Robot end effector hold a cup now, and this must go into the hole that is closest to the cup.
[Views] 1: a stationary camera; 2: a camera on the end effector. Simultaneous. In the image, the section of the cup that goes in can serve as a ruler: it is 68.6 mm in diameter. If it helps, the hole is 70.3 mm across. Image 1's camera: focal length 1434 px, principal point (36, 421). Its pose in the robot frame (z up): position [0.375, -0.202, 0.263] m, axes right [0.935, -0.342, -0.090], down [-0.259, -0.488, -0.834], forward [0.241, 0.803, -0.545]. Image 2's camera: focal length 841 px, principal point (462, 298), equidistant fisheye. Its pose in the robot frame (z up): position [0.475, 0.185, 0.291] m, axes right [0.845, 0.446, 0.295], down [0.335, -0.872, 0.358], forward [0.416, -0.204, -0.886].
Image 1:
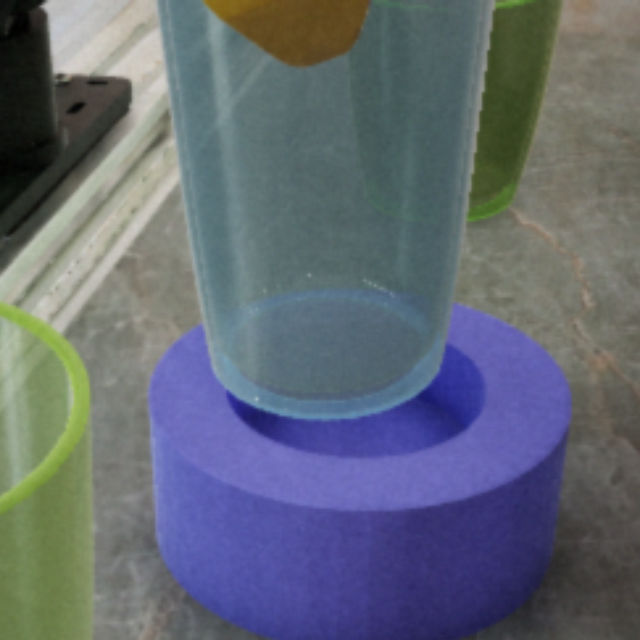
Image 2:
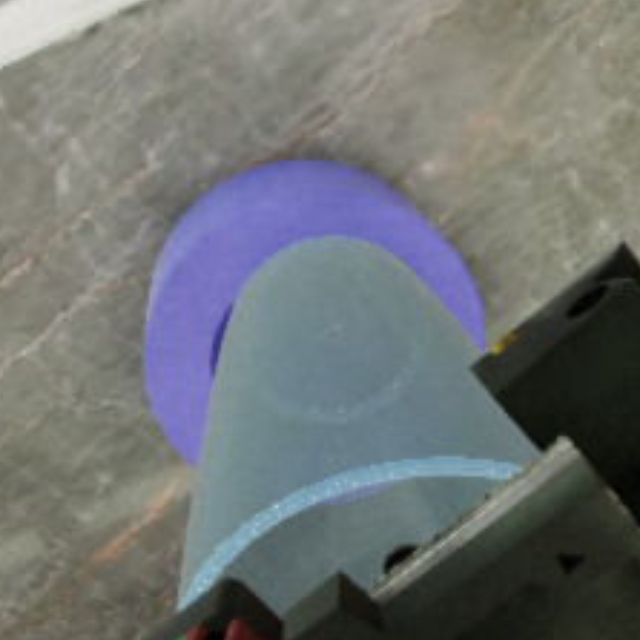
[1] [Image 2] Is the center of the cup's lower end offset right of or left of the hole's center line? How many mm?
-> right, 7.0 mm

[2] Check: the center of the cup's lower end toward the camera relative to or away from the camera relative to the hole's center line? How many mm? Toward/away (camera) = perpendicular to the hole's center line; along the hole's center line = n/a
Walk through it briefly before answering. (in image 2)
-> Image 2: leading end at (331, 332), hole at (319, 363)
Image 1: leading end at (325, 354), hole at (354, 385)
Let g be the gap along the axis, d the offset away from image 2's camera, and s the offset to the right in image 2
s ≈ 7.0 mm
In image 2 it looks -8.1 mm out along the axis: 0.45 g + 0.89 d - 0.03 s = -8.1
In image 1 it looks 8.3 mm out along the axis: 0.85 g - 0.15 d + 0.51 s = 8.3
Solving: g = 3.7 mm, d = -10.7 mm
Answer: toward, 10.7 mm

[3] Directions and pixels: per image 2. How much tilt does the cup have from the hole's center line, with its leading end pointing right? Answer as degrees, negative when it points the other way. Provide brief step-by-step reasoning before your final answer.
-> Leading end at (331, 332)
50 mm back along its center line: (350, 410)
If it were straight, that would be at (361, 407)
The difference has a component of 11.5 px left
At about 3.82 px/mm, that's 11.5 / 3.82 = 3.0 mm
Its back end leans asin(3.0 / 50) = 3° that way, so its leading end points right
Answer: +3

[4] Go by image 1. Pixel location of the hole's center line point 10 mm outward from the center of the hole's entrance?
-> (355, 353)

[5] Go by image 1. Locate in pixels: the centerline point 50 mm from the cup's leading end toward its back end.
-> (323, 196)

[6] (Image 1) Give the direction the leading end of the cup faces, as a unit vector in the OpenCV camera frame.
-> [0.12, 0.80, 0.58]

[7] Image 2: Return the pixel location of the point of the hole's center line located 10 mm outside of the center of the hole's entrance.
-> (323, 376)

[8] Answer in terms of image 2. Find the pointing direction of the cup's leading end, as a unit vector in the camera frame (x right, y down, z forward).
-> [-0.24, -0.37, 0.90]

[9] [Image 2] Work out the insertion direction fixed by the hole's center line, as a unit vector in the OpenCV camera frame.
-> [-0.29, -0.36, 0.89]

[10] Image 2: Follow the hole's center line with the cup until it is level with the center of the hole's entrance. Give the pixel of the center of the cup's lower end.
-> (329, 327)

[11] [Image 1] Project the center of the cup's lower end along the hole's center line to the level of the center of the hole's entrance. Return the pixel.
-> (324, 366)
